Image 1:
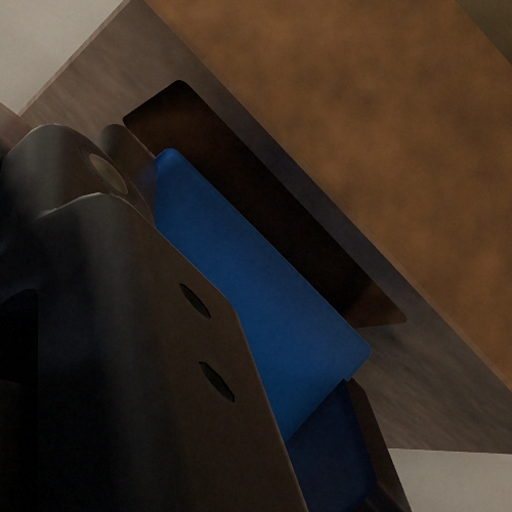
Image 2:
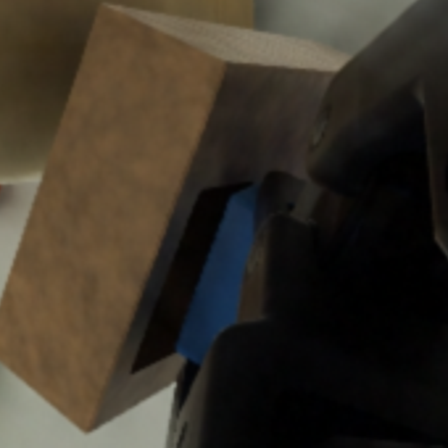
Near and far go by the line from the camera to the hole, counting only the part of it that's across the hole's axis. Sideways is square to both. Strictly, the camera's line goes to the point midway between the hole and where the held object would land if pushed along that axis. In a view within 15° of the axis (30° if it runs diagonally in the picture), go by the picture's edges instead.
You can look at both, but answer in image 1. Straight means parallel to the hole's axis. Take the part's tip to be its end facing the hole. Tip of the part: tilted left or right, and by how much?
Right by 2°
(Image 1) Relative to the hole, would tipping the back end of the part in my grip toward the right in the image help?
Yes
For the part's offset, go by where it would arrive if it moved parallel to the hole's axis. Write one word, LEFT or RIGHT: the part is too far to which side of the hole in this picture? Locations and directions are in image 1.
RIGHT
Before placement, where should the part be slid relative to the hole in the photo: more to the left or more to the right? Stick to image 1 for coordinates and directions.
It should be slid more to the left.
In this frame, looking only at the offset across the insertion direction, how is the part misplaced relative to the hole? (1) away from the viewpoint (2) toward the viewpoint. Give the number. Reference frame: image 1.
1
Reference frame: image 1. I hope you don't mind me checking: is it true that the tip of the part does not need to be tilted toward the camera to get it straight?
Yes
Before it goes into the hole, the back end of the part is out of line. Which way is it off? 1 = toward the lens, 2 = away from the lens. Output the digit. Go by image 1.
2
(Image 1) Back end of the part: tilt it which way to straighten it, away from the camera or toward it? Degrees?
Toward the camera, 4°
